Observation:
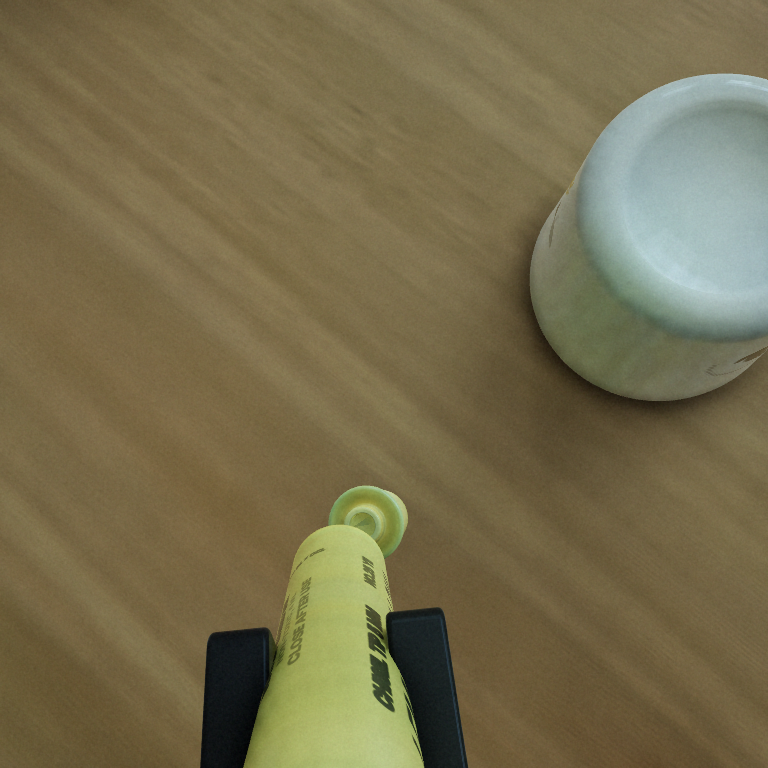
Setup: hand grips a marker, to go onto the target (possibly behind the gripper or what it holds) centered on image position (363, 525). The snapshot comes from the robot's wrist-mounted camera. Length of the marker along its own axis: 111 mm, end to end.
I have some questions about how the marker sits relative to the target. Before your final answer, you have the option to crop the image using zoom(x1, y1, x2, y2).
zoom(250, 470, 440, 660)
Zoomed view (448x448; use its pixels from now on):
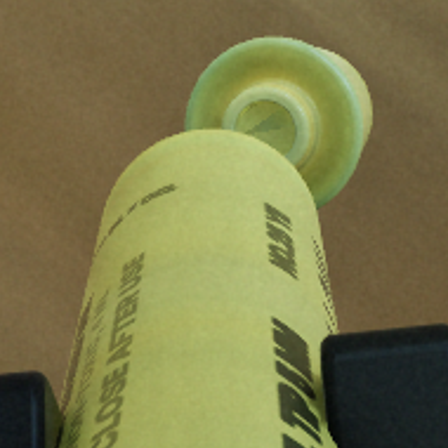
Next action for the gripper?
Swing the marker's tail end 11° left and 7° toward the top of the picture, pivoting on its leading end. Move the marker 6.4 mm toward the top of the picture. Then push it straight on.
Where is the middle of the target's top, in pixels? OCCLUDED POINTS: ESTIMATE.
[266, 131]
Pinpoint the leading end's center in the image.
[210, 233]
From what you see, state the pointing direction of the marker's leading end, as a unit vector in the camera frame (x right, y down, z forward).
[-0.05, 0.00, 1.00]
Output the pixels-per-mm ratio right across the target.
9.8
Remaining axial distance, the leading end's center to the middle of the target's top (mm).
Unclear when looking along the axis: roughly 15 to 34 mm. A side view would settle it.
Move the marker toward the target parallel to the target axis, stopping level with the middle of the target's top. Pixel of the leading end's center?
[266, 195]
